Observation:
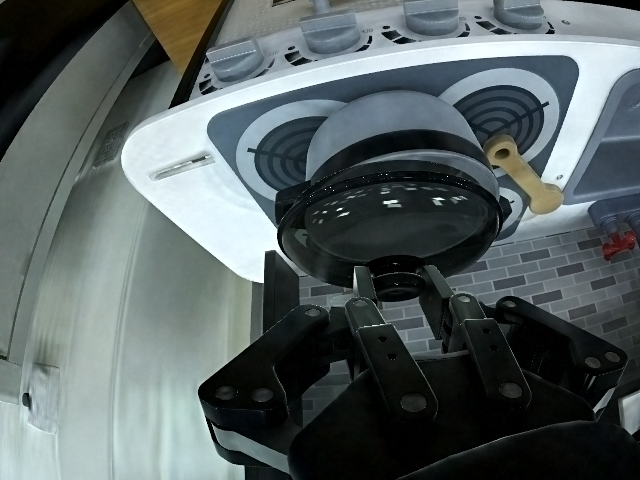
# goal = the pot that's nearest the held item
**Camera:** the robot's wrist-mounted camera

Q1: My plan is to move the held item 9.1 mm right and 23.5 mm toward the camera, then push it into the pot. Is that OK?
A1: Not yet. That move goes the wrong way. Tilt the held item's rear end 3° right, pivoting on its leading end. Shift the held item 9.1 mm right and 23.5 mm away from the camera. Then push it straight in.
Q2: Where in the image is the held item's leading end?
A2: (390,225)
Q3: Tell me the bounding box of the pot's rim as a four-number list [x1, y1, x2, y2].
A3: [310, 156, 495, 261]
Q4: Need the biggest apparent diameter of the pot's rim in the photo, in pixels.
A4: 188 px
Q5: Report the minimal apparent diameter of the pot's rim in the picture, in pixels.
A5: 100 px
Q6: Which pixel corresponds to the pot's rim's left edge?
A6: (314,238)
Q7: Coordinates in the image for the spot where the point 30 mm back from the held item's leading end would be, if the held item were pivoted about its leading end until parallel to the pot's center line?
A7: (398,276)
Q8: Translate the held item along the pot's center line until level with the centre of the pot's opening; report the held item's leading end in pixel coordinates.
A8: (386,203)
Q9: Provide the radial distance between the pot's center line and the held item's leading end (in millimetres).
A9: 25.2 mm
